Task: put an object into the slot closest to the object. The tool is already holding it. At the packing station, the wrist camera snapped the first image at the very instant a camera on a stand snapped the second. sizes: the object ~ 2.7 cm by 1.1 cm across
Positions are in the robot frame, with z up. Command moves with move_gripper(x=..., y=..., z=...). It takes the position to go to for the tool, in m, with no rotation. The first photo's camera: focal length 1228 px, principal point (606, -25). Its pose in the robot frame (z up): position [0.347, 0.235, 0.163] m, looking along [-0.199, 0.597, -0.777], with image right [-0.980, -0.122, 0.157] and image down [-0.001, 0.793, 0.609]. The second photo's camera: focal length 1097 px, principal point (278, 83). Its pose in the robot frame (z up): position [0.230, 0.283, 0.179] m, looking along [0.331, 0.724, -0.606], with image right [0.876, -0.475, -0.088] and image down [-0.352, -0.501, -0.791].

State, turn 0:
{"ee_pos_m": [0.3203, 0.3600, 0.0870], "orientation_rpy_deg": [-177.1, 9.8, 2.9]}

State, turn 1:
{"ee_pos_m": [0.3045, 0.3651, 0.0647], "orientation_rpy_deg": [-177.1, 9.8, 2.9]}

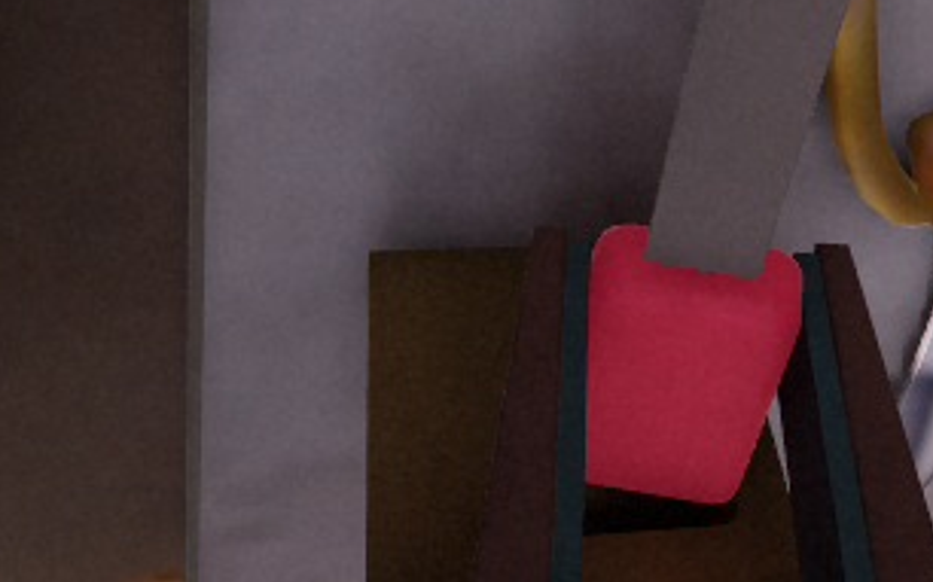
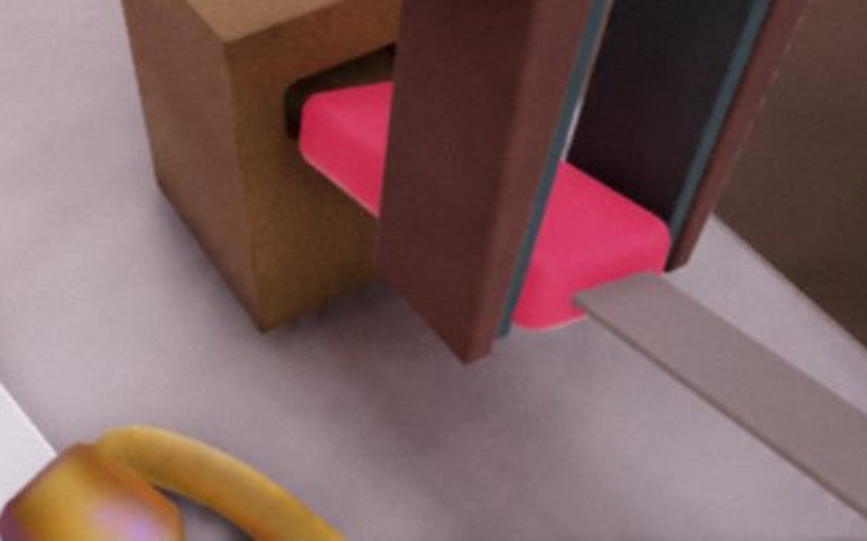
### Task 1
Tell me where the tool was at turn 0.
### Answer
[0.3203, 0.3600, 0.0870]
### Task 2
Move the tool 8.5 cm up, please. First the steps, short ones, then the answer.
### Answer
Now at [0.3045, 0.3651, 0.0647]
Move by [0.0000, 0.0000, 0.0850]
x: 0.3045 + 0.0000 = 0.3045
y: 0.3651 + 0.0000 = 0.3651
z: 0.0647 + 0.0850 = 0.1497
So: move_gripper(x=0.3045, y=0.3651, z=0.1497)
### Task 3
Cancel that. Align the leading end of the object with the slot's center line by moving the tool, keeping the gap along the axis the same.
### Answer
move_gripper(x=0.3058, y=0.3651, z=0.0683)
